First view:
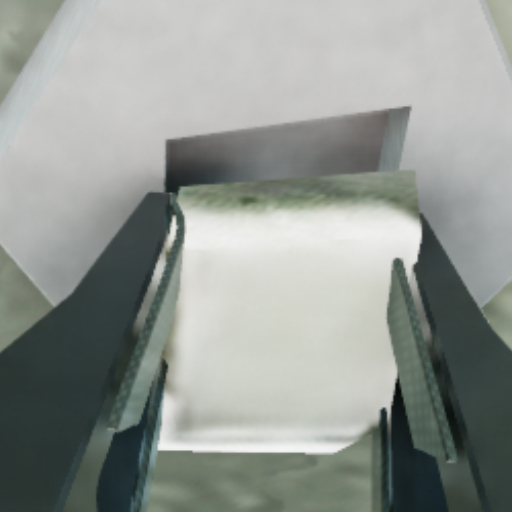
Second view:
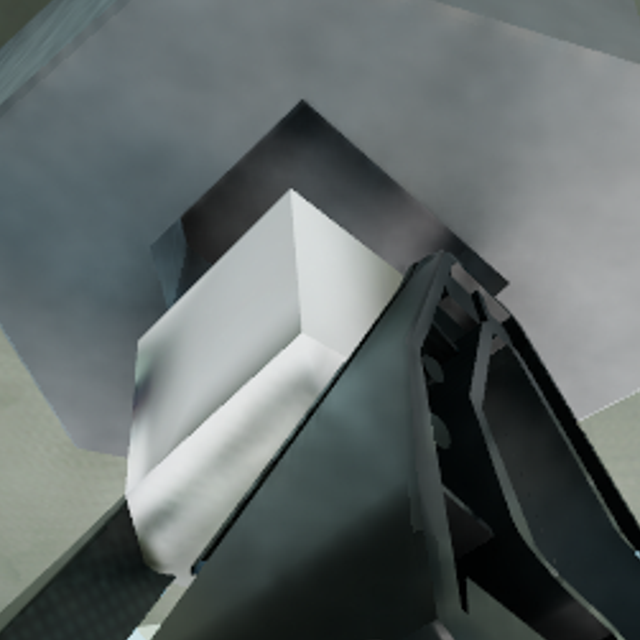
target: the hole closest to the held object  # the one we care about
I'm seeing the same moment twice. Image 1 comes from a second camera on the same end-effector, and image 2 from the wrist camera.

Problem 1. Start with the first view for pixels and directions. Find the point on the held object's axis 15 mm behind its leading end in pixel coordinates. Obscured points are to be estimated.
[281, 335]

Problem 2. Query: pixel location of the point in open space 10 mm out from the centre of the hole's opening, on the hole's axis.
[282, 258]

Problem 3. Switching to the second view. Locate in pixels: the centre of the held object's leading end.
[310, 367]

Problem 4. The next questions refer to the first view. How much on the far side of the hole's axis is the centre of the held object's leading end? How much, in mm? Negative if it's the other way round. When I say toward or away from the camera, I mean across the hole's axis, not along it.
0.3

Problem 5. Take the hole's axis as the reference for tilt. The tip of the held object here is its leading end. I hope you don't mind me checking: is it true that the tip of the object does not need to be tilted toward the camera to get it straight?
No

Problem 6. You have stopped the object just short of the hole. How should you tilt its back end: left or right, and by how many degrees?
Right, 6.0°

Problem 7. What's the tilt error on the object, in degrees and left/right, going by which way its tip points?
6.0° right

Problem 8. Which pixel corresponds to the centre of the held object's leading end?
[285, 270]

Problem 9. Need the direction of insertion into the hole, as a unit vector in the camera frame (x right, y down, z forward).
[-0.06, -0.64, 0.76]

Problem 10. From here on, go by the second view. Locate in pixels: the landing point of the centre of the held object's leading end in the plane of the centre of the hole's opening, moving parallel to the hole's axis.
[318, 289]

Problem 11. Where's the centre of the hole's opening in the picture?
[321, 289]

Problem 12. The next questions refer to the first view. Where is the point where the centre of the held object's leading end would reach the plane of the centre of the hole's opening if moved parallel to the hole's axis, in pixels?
[280, 218]

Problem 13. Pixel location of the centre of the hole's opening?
[278, 216]

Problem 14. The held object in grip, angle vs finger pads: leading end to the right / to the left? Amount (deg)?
0.2 deg right

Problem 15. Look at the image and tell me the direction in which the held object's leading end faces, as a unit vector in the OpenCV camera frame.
[0.06, -0.58, 0.81]

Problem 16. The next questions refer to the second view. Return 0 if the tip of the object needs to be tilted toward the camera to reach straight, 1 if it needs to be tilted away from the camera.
0

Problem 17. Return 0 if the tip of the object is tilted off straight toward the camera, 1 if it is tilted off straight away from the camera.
1

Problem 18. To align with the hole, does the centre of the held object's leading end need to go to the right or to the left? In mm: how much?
0.4 mm right

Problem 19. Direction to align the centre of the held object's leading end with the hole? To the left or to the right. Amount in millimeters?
0.4 mm right
